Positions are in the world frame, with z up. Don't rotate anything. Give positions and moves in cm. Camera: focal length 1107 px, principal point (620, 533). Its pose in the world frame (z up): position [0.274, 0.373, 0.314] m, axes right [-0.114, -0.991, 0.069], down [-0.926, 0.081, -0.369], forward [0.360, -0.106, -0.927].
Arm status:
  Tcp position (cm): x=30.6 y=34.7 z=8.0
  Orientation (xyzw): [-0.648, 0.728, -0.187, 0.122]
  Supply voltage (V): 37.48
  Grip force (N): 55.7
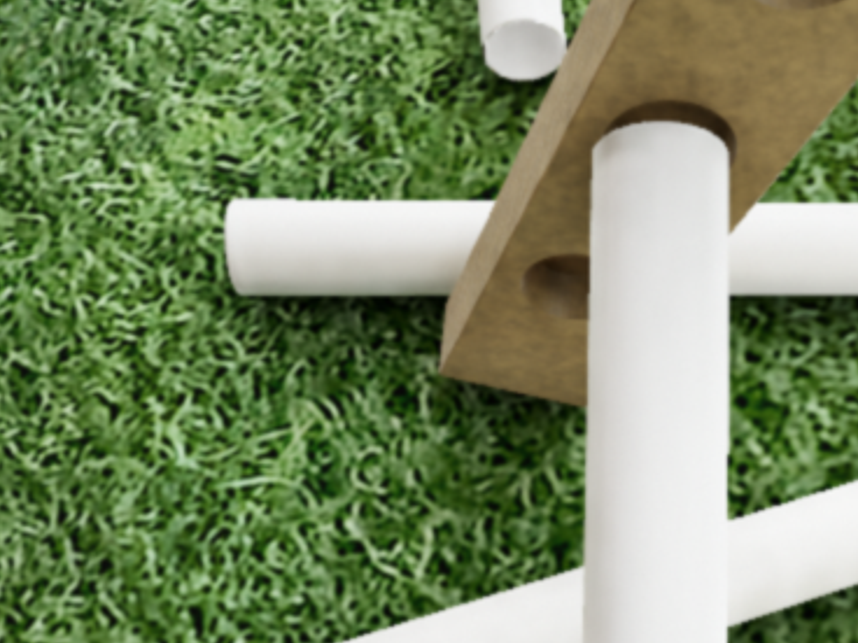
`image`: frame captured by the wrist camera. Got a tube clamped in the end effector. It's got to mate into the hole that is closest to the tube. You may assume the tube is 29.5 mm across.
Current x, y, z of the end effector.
x=30.6 y=34.7 z=8.0
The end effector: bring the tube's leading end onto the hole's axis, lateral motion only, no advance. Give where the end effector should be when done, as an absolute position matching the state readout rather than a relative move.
x=30.6 y=34.5 z=7.7
